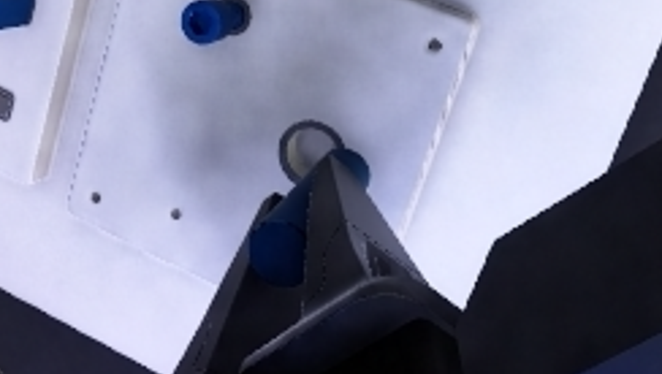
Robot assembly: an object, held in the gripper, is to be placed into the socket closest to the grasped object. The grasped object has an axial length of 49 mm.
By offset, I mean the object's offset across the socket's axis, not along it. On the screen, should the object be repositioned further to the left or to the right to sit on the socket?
It should be repositioned further to the left.
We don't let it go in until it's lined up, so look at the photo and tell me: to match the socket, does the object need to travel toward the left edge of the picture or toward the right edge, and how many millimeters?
Toward the left edge, 11 mm
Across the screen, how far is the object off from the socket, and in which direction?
11 mm to the right
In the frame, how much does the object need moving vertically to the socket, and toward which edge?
4 mm, toward the top edge
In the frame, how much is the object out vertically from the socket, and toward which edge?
4 mm, toward the bottom edge
